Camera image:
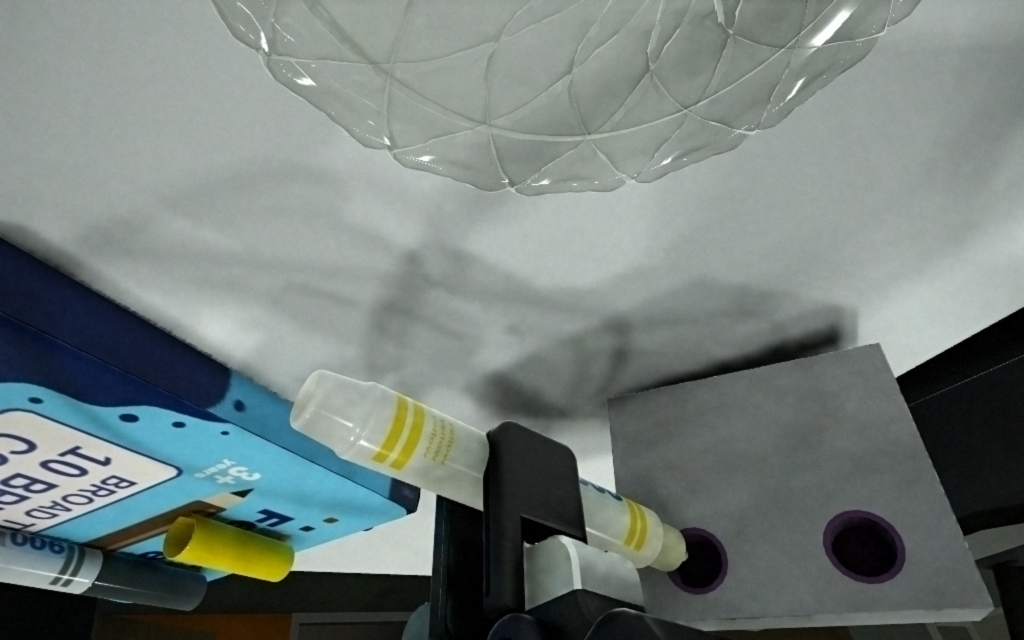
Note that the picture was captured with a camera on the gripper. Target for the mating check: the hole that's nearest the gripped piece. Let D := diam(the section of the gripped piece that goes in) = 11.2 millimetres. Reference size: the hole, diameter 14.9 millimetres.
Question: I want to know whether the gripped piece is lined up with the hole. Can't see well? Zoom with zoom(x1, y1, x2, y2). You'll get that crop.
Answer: zoom(580, 460, 760, 640)
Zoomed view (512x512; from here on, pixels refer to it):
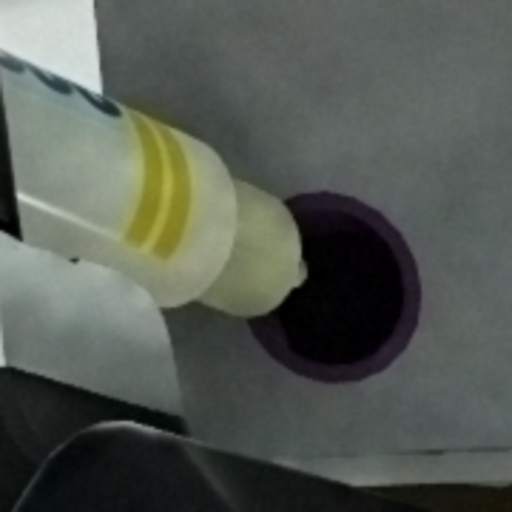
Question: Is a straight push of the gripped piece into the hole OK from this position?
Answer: Not yet. Swing the gripped piece's rear end 21.9° to the right and 5.4° toward the bottom of the picture, pivoting on its leading end. Shift the gripped piece 0.1 cm toward the top of the picture. Then guide it straight in.
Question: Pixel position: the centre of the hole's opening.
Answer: (326, 284)
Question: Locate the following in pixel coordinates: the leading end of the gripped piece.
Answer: (299, 273)
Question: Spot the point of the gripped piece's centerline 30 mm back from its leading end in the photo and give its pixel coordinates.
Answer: (90, 185)
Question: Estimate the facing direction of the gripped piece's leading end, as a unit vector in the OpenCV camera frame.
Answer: [0.75, 0.46, 0.47]
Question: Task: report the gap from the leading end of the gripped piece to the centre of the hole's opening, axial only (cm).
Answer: 1.2 cm
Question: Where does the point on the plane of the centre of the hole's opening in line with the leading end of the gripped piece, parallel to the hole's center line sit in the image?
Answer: (327, 298)
